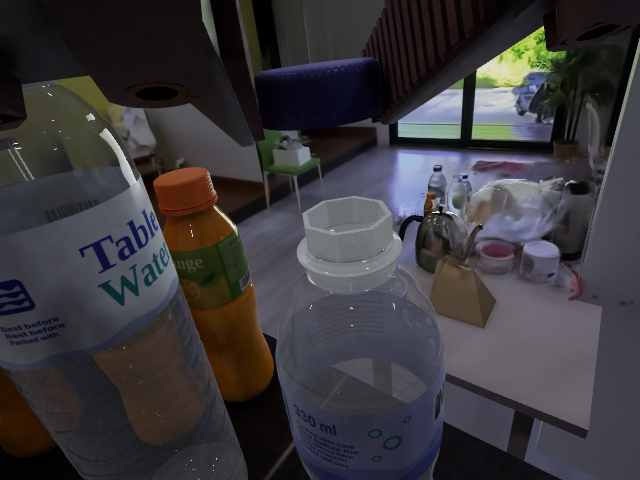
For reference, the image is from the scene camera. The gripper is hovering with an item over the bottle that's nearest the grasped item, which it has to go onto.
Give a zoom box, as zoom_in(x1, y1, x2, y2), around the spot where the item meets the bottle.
zoom_in(200, 30, 460, 290)
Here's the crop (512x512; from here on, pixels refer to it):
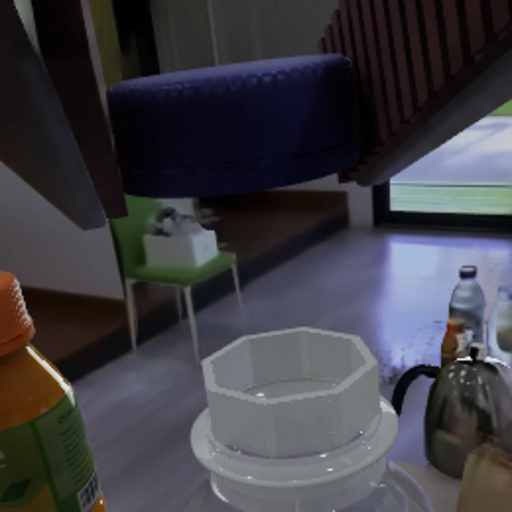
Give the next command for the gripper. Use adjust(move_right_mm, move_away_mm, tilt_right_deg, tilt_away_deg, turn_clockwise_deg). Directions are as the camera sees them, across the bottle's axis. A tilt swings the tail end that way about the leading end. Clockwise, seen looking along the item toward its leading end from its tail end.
adjust(3.9, -2.2, 0, -1, 0)
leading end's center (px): [237, 170]
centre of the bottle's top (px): [286, 361]
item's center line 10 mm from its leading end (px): [228, 86]
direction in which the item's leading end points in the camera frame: [0.12, 0.88, 0.46]
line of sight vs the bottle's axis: 65°
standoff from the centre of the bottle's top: 27 mm
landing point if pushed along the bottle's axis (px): [259, 358]
